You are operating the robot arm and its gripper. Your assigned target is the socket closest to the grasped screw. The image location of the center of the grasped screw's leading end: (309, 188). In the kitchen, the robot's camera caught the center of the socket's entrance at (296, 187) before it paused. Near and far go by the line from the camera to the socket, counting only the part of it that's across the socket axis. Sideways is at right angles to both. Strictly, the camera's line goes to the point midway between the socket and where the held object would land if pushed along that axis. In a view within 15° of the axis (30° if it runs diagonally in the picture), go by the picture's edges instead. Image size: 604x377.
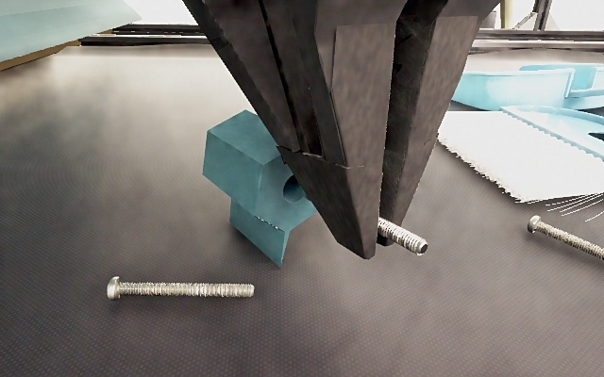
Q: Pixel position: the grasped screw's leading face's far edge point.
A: (316, 192)
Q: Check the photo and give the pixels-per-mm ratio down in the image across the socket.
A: 3.2
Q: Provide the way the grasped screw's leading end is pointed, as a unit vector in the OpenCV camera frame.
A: [-0.60, -0.33, 0.73]
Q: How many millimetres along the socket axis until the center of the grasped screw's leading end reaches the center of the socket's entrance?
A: 5 mm
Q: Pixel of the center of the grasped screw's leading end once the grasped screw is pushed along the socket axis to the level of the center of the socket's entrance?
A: (299, 182)
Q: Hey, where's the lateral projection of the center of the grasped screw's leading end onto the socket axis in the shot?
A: (305, 193)
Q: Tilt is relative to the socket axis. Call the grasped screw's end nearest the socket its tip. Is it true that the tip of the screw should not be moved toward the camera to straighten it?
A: No
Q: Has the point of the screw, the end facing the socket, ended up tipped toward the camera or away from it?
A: Away from it
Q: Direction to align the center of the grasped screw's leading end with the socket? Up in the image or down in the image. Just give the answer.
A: down
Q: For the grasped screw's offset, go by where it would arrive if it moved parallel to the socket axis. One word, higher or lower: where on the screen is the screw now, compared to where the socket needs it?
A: higher
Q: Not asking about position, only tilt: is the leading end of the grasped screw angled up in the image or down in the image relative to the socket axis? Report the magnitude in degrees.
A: down, 2.1°
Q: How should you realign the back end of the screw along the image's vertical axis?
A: Tilt it down
